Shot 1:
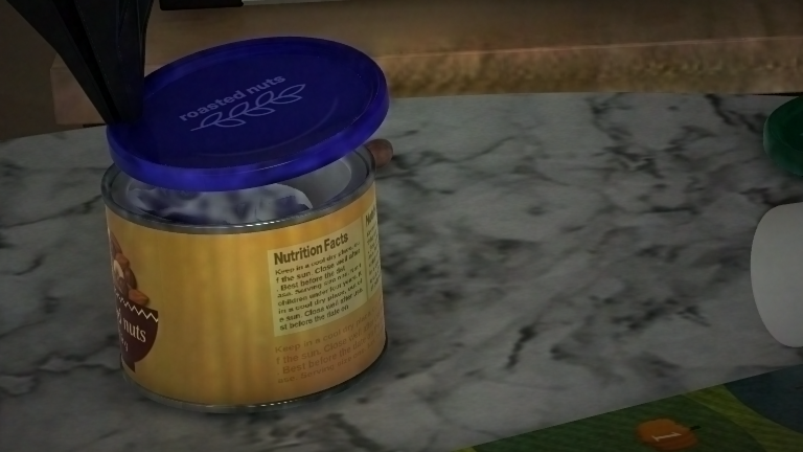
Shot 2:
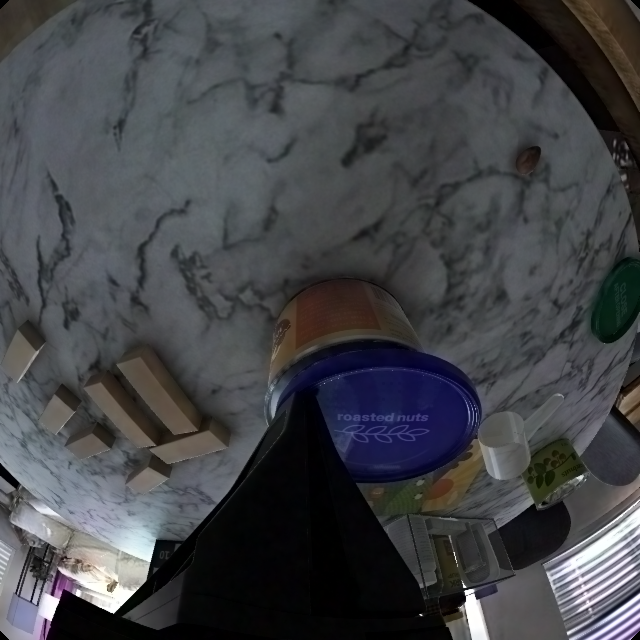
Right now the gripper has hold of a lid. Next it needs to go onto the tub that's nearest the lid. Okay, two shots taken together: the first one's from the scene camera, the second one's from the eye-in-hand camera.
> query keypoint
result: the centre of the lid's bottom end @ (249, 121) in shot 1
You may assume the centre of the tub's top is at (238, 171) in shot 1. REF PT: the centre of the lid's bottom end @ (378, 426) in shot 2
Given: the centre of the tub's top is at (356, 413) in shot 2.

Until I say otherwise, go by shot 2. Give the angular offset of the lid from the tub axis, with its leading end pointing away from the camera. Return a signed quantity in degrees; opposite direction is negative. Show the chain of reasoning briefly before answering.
If it were straight, the lid would be seen about 52° from end-on
It's seen about 54° from end-on
Its tail end leans 54 - 52 = 2° farther from the camera, so its leading end points closer to the camera
So: -2

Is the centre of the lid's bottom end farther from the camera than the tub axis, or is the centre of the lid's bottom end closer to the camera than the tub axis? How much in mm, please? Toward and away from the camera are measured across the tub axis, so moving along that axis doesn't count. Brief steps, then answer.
Shot 2: leading end at (378, 426), tub at (356, 413)
Shot 1: leading end at (249, 121), tub at (238, 171)
Let g be the gap along the axis, d the offset away from shot 2's camera, and s the offset to the right in shot 2
s ≈ 8.6 mm
In shot 2 it looks 7.2 mm out along the axis: 0.76 g + 0.65 d - 0.03 s = 7.2
In shot 1 it looks 15.1 mm out along the axis: 0.93 g - 0.29 d + 0.22 s = 15.1
Solving: g = 13.0 mm, d = -3.8 mm
So: Closer, 3.8 mm

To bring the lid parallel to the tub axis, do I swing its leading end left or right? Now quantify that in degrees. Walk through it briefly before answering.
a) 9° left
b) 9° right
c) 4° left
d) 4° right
Leading end at (378, 426)
10 mm back along its center line: (379, 445)
If it were straight, that would be at (383, 444)
The difference has a component of 3.7 px left
At about 2.47 px/mm, that's 3.7 / 2.47 = 1.5 mm
Its tail end leans asin(1.5 / 10) = 9° that way, so its leading end points right
So: a

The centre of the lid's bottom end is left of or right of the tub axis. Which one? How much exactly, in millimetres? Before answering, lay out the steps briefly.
Leading end at (378, 426), tub at (356, 413)
Gap along the axis ≈ 13.0 mm
Pushed straight on, it lands at (373, 404)
Its miss has a component of 18.7 px right
Scale that way ≈ 2.17 px/mm
Offset = 18.7 / 2.17 = 8.6 mm
So: Right, 8.6 mm
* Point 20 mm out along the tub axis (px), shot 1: (233, 111)
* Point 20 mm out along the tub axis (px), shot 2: (362, 448)
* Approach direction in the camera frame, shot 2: [-0.05, -0.51, 0.86]
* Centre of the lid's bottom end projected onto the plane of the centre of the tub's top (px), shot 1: (252, 160)

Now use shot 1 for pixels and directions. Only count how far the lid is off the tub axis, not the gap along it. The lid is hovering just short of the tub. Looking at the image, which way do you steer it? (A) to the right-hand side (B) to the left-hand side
B
